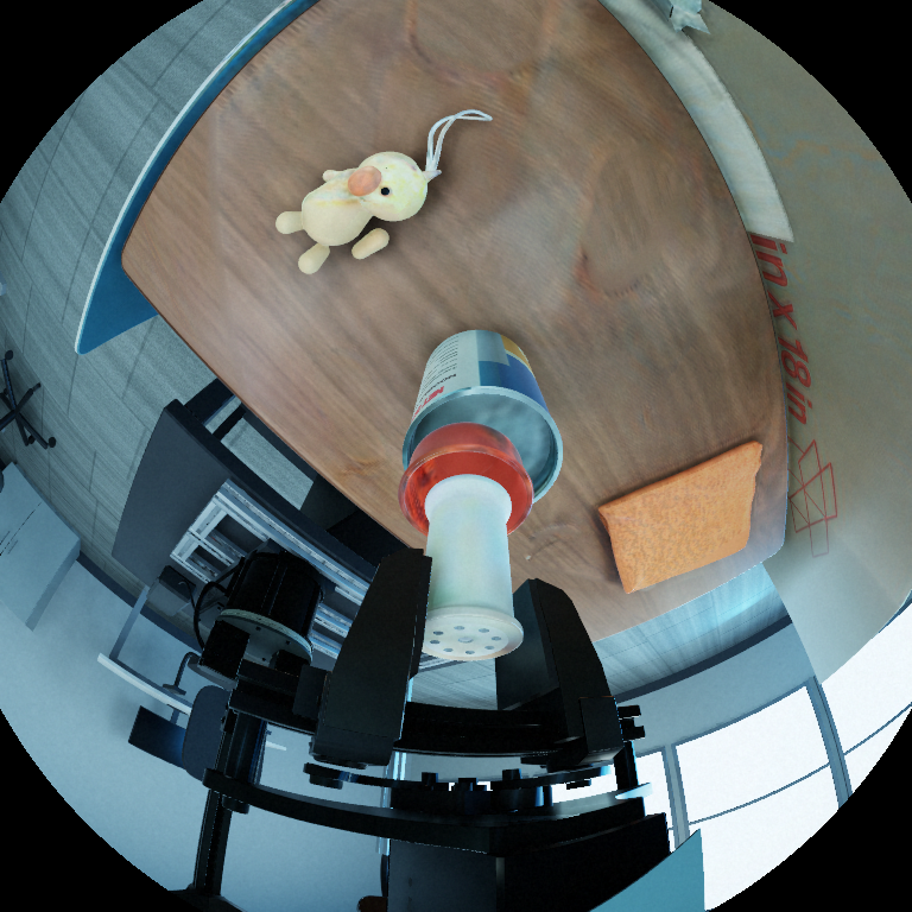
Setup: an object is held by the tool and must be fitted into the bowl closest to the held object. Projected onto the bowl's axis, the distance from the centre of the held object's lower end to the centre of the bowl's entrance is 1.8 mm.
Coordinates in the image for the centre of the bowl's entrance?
[465, 503]
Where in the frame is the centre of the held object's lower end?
[468, 506]
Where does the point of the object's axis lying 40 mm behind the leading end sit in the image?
[466, 611]
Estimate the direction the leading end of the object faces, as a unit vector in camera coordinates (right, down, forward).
[0.04, -0.60, 0.80]
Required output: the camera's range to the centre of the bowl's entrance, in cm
12.4 cm
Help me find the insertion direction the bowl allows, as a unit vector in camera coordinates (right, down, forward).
[0.03, -0.58, 0.81]
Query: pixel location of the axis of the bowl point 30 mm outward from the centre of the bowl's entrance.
[465, 574]
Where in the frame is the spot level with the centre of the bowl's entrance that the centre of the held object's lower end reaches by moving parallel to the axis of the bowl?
[468, 503]
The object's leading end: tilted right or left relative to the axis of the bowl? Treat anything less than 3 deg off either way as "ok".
ok
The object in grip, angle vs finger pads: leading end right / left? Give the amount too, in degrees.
Right, 1 deg
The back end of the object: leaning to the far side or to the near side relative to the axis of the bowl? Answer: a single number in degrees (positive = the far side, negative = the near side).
+1
